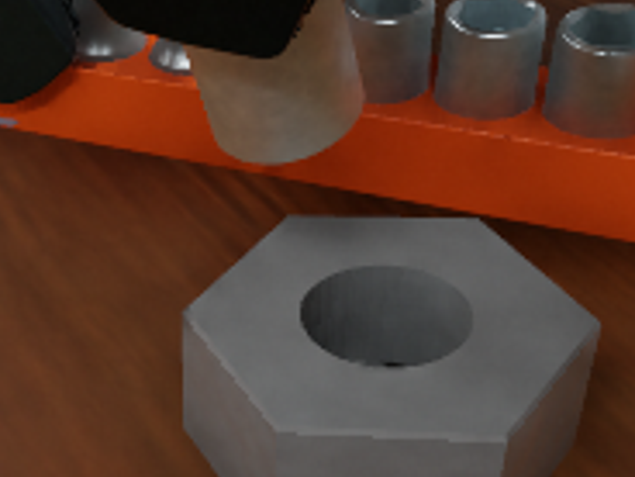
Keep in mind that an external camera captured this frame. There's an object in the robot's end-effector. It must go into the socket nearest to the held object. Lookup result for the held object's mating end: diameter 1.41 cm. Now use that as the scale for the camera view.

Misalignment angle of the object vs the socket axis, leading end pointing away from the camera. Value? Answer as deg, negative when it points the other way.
11
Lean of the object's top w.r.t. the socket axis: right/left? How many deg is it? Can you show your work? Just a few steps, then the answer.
Leading end at [288, 115]
10 mm back along its center line: [265, 28]
If it were straight, that would be at [292, 13]
The difference has a component of 25.4 px left
At about 11.74 px/mm, that's 25.4 / 11.74 = 2.2 mm
Its top leans asin(2.2 / 10) = 13° that way, so its leading end points right
Answer: Left, 13°
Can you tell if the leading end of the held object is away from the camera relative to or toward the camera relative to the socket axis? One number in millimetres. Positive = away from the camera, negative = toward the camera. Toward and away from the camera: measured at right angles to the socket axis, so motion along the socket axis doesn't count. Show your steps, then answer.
Leading end at [288, 115], socket at [385, 314]
Gap along the axis ≈ 19.1 mm
Pushed straight in, it lands at [280, 283]
Its miss has a component of 26.2 px away from the camera
Scale that way ≈ 6.16 px/mm
Offset = 26.2 / 6.16 = 4.3 mm
Answer: 4.3
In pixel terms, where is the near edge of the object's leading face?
[285, 167]
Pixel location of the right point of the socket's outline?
[474, 318]
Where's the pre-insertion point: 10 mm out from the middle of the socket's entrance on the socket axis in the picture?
[394, 228]
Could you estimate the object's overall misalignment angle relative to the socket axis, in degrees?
17°
